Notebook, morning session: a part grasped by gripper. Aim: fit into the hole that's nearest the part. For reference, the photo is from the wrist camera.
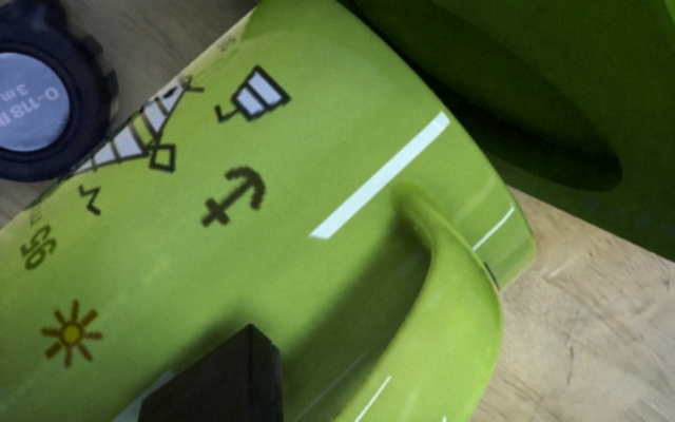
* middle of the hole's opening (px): (454, 89)
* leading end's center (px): (405, 127)
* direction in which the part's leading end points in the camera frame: [0.75, -0.67, 0.02]
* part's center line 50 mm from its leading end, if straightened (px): (282, 304)
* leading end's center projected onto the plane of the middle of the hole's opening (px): (442, 74)

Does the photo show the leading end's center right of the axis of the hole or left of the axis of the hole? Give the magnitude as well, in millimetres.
left, 4 mm

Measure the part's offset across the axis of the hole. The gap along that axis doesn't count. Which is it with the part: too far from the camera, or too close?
Too close to the camera, 5 mm.

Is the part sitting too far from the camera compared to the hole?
No

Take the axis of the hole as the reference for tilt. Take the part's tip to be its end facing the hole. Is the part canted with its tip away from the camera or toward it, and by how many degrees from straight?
Tip away from the camera, 2°

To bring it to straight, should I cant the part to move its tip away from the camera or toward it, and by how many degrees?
Tip toward the camera, 2°
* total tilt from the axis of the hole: 14 deg
